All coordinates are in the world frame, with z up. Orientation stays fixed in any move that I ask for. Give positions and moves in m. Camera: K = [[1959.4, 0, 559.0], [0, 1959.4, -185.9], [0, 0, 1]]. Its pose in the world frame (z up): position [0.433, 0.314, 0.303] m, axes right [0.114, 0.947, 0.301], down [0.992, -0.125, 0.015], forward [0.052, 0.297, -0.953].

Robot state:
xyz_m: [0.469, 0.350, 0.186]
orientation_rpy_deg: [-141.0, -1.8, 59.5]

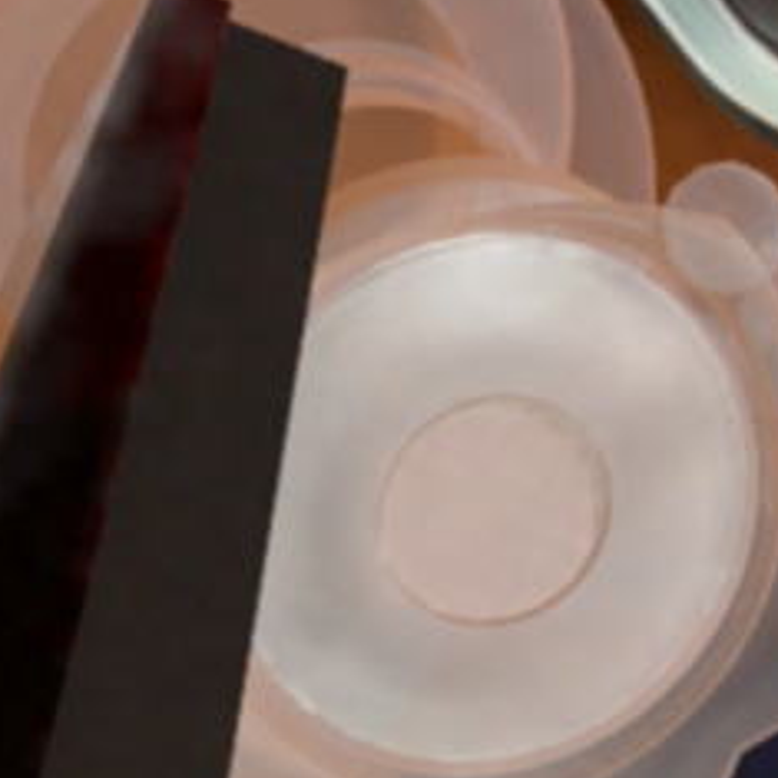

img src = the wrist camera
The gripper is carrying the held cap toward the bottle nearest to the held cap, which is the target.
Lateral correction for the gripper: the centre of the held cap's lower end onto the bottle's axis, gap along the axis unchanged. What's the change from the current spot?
[-0.002, 0.000, 0.000]

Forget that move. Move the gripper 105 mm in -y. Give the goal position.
[0.469, 0.245, 0.186]
